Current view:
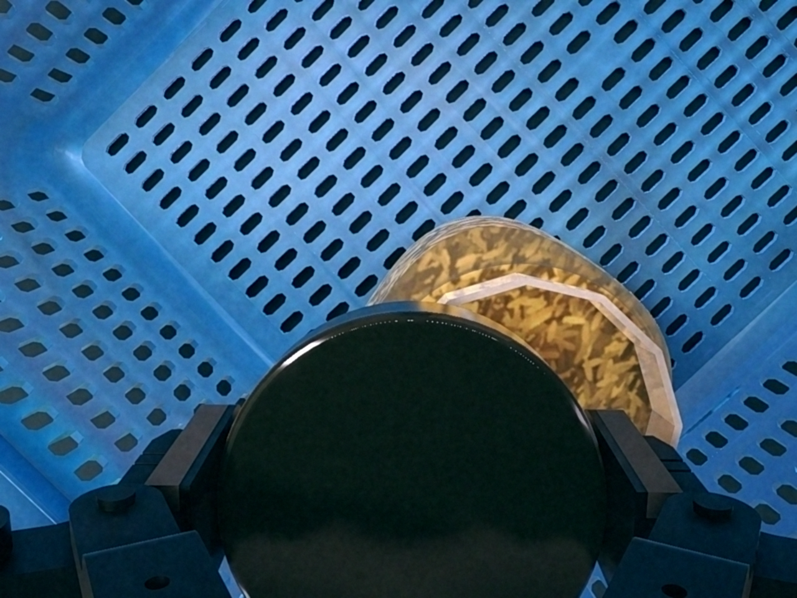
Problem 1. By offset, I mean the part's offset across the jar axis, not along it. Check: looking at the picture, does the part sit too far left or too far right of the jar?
Too far left
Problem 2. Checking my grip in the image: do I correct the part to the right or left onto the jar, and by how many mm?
Right, 23.3 mm
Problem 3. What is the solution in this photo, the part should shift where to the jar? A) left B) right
B
